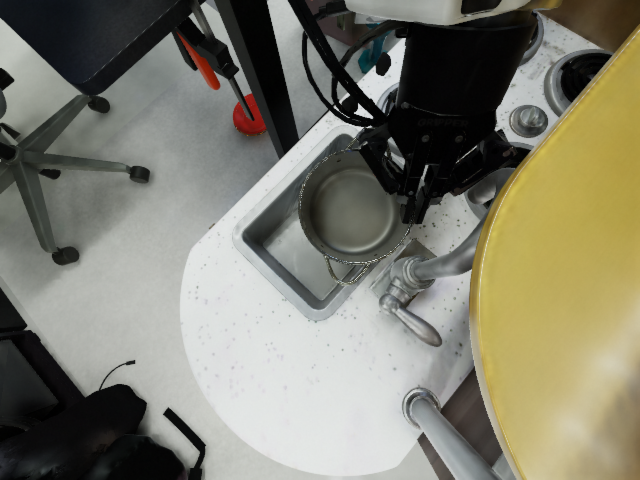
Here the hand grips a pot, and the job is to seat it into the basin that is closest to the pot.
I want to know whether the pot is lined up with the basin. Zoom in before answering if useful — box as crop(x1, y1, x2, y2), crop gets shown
crop(160, 0, 550, 390)
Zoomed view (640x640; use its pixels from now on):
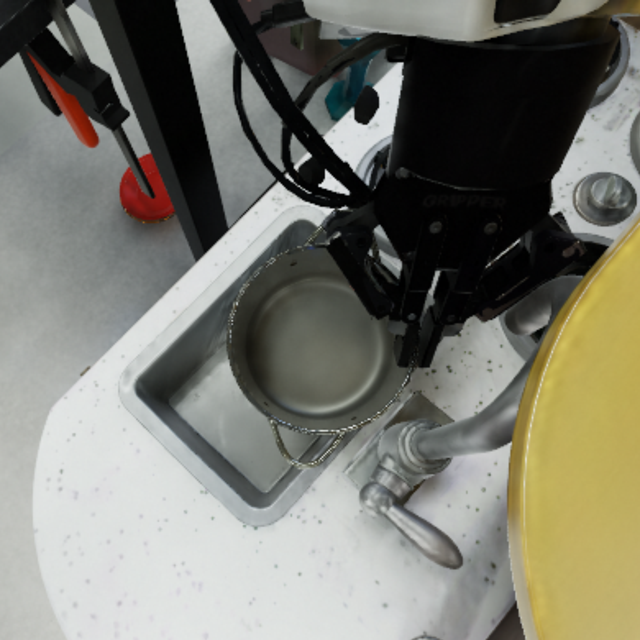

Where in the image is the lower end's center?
[317, 346]

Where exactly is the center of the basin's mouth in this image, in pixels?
[282, 354]

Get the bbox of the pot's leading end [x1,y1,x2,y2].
[254, 282, 382, 410]

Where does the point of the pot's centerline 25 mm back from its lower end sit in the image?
[319, 344]

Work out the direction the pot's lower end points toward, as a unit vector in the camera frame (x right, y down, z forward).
[0.08, -0.03, 1.00]

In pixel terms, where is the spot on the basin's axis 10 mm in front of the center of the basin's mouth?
[281, 350]

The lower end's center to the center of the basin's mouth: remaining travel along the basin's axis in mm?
Unclear from this far: about 19 to 59 mm. A closer look would help.

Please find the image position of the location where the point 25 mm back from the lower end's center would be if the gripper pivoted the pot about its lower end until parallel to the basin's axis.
[319, 336]

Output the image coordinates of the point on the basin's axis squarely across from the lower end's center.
[281, 345]

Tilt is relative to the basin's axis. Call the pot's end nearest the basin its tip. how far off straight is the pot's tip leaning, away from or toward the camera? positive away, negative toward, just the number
+14°

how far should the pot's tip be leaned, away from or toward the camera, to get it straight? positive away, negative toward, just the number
-14°

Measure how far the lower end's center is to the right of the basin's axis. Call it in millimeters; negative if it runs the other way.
29

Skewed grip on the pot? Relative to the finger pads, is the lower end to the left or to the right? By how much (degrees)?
0°
